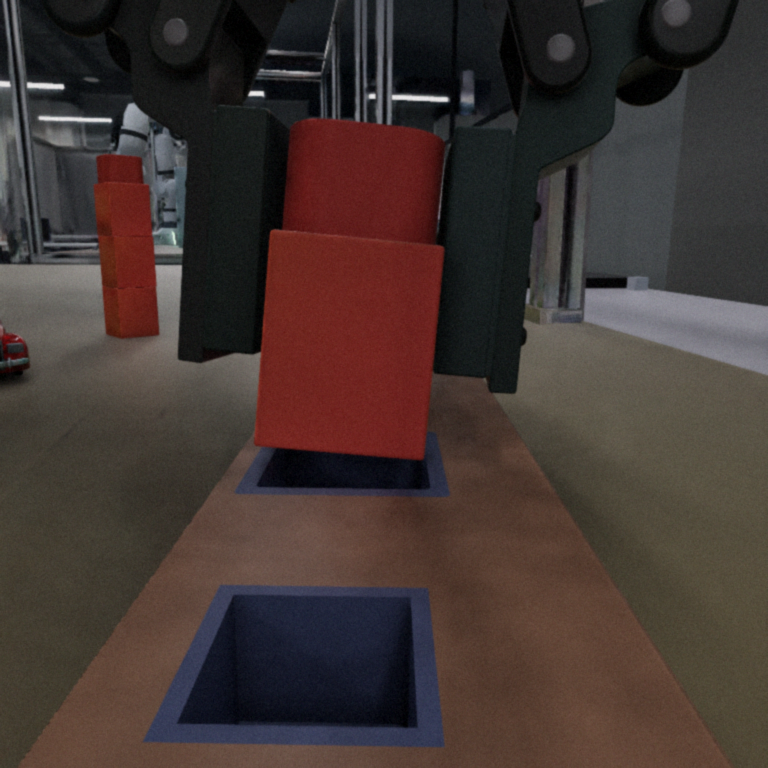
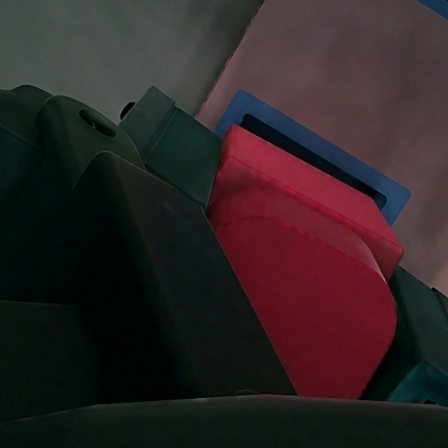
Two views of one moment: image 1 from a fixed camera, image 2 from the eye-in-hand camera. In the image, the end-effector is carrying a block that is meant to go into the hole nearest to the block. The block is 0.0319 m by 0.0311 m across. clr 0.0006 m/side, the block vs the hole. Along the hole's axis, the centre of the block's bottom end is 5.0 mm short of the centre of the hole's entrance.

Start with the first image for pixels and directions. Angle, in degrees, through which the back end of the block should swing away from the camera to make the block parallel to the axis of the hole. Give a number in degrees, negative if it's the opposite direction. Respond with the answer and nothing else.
-7
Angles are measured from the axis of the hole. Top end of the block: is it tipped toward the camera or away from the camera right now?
away
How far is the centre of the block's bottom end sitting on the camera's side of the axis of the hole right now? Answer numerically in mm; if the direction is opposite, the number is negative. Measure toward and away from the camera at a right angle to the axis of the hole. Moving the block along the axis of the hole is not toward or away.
1
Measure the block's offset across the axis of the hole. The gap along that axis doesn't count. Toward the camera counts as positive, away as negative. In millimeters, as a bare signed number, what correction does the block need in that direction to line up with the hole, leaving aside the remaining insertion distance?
-1
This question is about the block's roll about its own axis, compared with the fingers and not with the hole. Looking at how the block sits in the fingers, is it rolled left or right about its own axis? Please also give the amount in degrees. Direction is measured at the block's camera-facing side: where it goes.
7 deg right
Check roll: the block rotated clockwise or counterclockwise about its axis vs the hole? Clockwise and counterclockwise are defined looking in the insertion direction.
Counterclockwise
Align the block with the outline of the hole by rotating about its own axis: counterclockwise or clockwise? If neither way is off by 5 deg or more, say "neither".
neither
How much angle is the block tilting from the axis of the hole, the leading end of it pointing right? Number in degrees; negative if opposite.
-5
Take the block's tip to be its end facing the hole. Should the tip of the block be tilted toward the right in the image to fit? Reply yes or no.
yes
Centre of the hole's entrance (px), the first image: (348, 458)
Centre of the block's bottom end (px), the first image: (342, 437)
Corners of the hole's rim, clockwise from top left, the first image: (284, 434), (422, 436), (430, 489), (255, 487)
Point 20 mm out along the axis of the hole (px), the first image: (348, 364)
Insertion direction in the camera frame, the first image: [-0.01, 0.98, 0.22]
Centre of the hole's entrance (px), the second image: (274, 225)
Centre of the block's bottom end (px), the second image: (263, 233)
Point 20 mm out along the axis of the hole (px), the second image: (263, 257)
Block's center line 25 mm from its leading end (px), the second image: (266, 269)
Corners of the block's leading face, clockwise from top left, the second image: (231, 121), (375, 199), (294, 339), (152, 267)
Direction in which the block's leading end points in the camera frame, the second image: [-0.07, -0.20, 0.98]
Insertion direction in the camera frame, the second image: [0.06, -0.26, 0.96]
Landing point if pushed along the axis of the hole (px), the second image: (266, 226)
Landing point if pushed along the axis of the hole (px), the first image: (342, 460)
